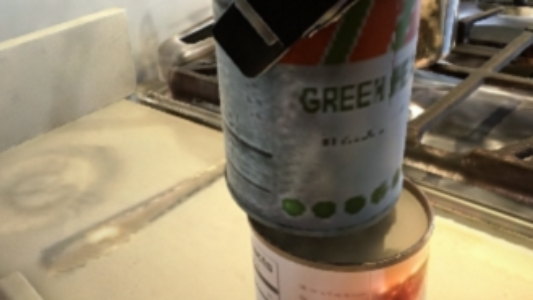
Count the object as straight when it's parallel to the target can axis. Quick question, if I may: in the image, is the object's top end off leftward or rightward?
It is off 2° rightward.

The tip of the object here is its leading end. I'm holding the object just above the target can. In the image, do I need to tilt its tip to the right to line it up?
Yes

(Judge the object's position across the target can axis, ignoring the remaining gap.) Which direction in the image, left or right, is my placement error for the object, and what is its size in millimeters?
Left, 10.3 mm

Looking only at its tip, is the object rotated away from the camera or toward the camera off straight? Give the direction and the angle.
Away from the camera, 10°

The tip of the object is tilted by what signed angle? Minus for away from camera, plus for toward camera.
-10°

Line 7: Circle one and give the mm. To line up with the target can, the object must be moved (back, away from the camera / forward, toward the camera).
Forward, toward the camera, 12.0 mm
